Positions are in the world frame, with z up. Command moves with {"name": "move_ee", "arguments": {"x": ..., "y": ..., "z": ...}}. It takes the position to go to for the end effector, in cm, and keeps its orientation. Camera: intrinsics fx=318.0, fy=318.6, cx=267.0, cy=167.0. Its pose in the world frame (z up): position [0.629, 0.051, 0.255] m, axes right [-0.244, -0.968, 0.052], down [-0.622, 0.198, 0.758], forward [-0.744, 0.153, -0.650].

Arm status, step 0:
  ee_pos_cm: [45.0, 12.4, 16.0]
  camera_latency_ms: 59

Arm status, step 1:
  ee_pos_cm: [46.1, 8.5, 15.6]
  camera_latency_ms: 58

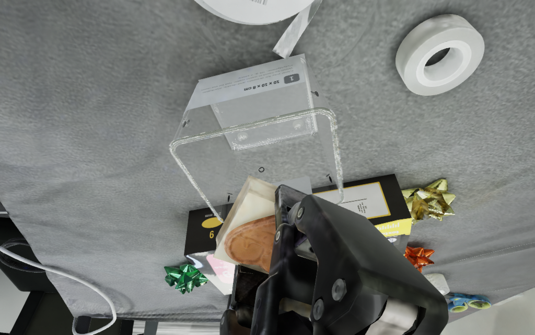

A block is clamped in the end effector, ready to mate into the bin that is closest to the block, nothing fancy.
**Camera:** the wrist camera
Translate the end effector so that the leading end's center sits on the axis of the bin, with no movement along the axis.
{"name": "move_ee", "arguments": {"x": 46.2, "y": 8.5, "z": 15.6}}
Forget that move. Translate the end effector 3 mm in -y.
{"name": "move_ee", "arguments": {"x": 46.1, "y": 8.2, "z": 15.6}}
